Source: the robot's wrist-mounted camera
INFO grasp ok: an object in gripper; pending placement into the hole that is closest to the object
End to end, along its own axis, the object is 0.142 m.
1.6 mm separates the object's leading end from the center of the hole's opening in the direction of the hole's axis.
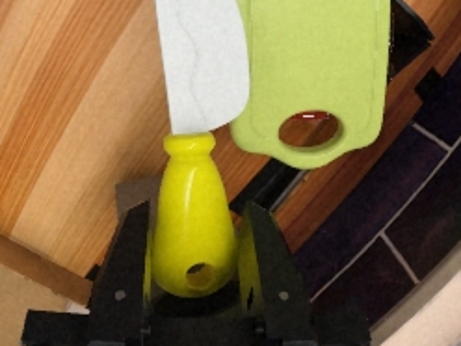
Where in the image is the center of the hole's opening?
(196, 300)
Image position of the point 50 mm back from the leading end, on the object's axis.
(191, 162)
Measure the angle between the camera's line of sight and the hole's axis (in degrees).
46 degrees
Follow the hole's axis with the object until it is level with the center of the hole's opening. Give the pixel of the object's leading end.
(196, 297)
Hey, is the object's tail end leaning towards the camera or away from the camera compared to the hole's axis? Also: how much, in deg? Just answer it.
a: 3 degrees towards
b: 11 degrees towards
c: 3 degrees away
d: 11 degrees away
d
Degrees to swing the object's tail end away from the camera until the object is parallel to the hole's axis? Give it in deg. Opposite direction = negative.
-11
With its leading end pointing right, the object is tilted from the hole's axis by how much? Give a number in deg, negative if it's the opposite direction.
-6
